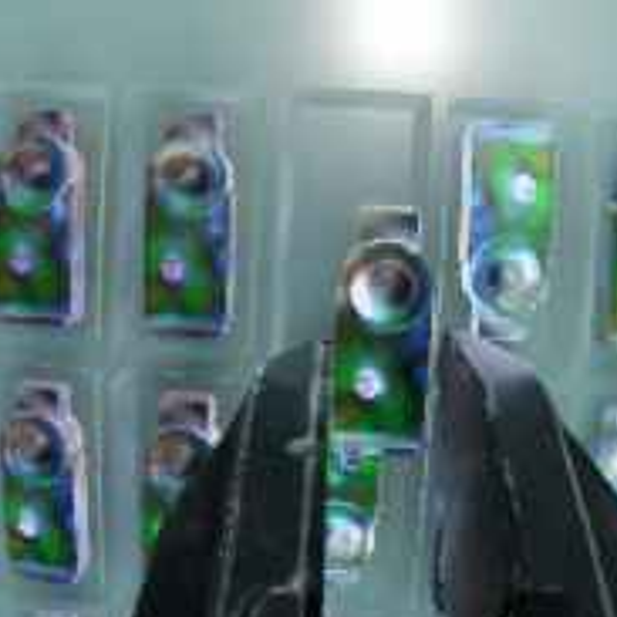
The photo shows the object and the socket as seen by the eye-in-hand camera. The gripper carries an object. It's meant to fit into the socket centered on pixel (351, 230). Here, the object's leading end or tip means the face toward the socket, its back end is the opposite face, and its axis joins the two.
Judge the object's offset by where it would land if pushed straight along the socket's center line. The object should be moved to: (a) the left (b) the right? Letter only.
a

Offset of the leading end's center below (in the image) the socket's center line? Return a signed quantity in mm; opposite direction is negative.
12.8

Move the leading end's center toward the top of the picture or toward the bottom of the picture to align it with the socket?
up

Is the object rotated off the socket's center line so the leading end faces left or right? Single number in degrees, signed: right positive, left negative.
1

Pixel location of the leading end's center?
(381, 323)

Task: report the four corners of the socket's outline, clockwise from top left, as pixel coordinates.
(283, 85), (432, 94), (416, 373), (269, 366)

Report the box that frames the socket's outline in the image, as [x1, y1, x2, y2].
[269, 85, 432, 373]

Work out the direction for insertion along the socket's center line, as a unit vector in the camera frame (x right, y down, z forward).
[0.00, -0.07, 1.00]

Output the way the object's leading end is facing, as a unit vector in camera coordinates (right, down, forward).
[0.02, -0.15, 0.99]

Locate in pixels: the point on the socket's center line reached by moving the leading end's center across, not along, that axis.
(352, 231)

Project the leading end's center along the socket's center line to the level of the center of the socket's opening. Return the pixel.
(378, 318)
